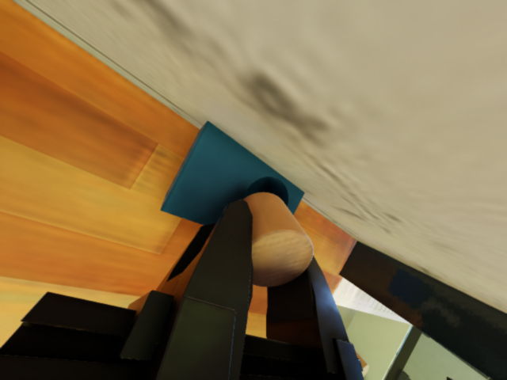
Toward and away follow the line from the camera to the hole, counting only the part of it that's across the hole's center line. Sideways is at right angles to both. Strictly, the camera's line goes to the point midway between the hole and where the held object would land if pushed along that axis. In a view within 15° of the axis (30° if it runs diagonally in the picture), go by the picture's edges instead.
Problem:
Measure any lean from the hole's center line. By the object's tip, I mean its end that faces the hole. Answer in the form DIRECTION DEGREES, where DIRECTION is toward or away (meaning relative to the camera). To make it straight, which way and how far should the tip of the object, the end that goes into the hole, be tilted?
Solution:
toward 3
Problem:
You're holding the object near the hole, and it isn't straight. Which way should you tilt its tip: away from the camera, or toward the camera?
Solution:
toward
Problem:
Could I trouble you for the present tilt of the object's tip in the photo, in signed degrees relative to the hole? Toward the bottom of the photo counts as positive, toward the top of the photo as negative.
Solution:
-18°
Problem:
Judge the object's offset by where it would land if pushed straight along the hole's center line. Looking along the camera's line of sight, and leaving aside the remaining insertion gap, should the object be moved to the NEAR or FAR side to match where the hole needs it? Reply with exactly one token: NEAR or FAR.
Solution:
FAR
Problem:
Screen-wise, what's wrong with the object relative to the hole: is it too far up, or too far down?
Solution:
It's too far down on the screen.
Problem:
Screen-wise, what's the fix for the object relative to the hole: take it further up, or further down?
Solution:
Take it further up on the screen.
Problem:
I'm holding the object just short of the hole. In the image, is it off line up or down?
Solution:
down
